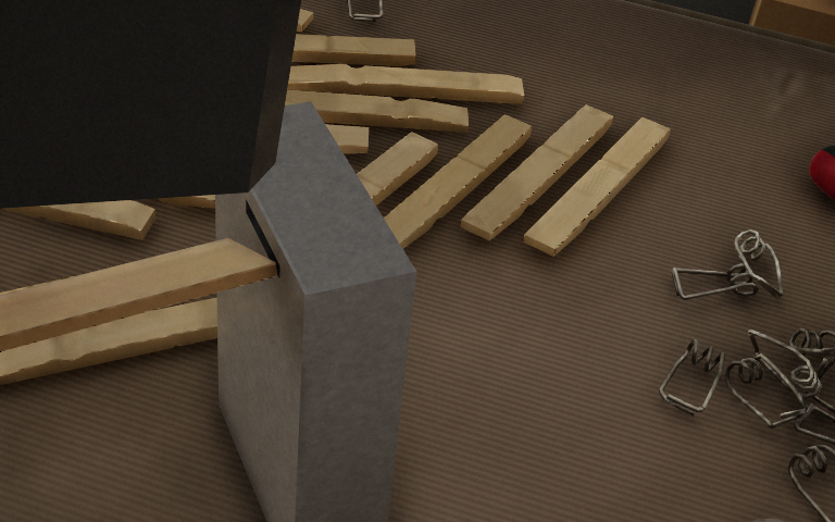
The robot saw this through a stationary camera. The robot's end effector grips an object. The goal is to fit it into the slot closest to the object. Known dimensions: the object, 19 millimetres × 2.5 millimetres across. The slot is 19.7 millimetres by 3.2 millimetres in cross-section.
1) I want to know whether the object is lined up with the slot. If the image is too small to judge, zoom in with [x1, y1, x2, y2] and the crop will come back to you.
[0, 70, 400, 470]
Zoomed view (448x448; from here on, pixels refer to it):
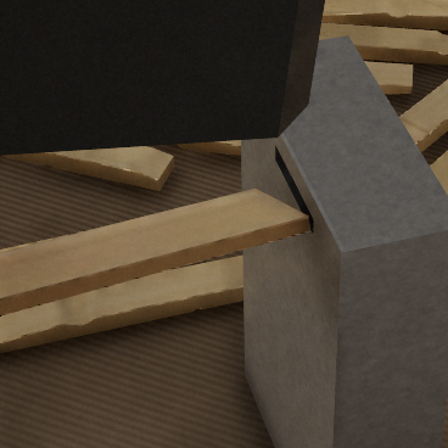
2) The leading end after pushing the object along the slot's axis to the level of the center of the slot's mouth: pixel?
[301, 205]
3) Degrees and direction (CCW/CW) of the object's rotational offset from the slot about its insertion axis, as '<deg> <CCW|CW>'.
22.7 CCW
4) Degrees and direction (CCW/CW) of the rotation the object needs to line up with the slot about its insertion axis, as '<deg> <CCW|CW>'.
22.7 CW
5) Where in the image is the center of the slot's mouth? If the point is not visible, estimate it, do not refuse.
[293, 188]
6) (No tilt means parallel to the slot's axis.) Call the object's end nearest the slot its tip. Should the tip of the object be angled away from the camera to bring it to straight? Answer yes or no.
no
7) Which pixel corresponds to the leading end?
[282, 209]
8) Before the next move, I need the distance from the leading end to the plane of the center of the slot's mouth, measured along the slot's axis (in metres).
0.0031 m
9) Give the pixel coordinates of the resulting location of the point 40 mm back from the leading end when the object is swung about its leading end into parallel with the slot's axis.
[22, 261]
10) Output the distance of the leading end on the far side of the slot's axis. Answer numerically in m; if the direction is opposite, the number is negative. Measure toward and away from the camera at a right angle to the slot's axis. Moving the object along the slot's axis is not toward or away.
-0.0025
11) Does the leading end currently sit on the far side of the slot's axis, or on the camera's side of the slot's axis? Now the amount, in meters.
camera's side, 0.0025 m
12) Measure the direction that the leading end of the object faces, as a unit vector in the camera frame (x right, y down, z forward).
[0.83, -0.24, 0.51]
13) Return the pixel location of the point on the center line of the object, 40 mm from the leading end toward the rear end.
[33, 274]
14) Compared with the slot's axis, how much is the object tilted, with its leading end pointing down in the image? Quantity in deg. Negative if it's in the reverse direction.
-3.0
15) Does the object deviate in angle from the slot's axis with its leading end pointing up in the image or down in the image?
up
